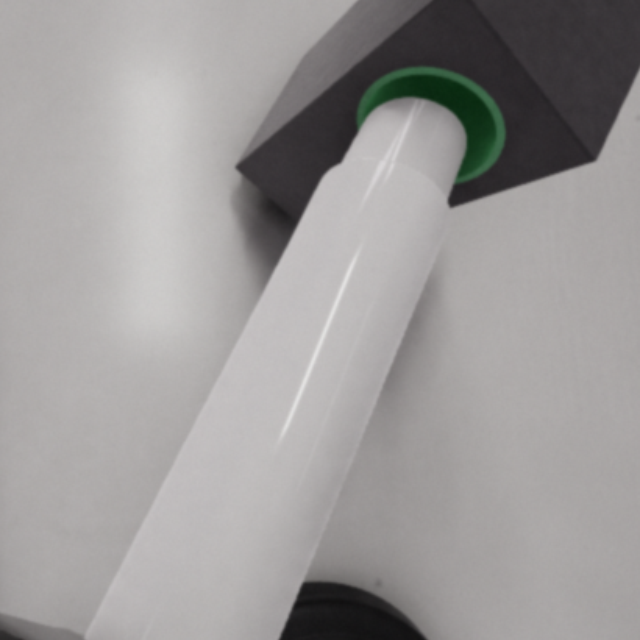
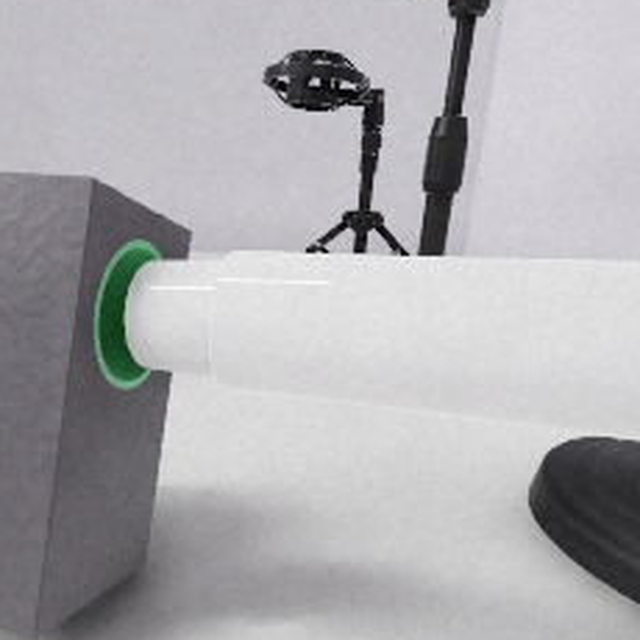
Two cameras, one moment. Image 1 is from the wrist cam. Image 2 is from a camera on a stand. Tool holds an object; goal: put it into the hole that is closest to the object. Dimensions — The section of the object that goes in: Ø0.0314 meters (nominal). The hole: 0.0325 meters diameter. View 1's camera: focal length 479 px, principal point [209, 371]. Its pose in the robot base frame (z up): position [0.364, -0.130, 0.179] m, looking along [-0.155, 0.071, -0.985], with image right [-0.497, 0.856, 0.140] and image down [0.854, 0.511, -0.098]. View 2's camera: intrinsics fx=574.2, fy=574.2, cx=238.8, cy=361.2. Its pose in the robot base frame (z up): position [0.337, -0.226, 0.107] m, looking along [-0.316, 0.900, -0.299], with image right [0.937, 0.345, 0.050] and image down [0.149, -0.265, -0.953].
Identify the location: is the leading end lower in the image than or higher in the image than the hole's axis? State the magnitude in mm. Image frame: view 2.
Higher, 1 mm
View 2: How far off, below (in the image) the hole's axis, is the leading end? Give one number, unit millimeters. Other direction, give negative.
-1
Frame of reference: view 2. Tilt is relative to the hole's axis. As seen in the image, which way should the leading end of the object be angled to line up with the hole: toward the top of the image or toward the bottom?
top
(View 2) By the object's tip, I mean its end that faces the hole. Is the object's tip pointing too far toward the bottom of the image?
Yes
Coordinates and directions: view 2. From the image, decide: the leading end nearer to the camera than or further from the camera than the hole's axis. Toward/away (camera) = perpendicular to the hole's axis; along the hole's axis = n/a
Nearer
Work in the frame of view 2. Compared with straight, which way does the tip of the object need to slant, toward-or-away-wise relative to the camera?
Away from the camera
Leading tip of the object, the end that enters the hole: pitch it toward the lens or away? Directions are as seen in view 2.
Away
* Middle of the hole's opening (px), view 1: [425, 132]
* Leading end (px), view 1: [413, 138]
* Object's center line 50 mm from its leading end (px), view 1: [332, 312]
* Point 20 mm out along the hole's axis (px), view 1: [390, 196]
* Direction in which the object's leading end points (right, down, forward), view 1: [0.45, -0.87, 0.20]
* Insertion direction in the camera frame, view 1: [0.50, -0.85, 0.16]
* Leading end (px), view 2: [148, 314]
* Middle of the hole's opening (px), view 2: [136, 315]
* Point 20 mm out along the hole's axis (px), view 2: [212, 326]
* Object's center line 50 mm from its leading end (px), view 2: [363, 330]
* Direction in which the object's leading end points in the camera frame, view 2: [-0.95, -0.09, 0.28]
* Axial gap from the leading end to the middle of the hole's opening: 4 mm
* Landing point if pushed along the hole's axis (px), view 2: [131, 312]
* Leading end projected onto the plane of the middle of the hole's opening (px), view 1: [420, 124]
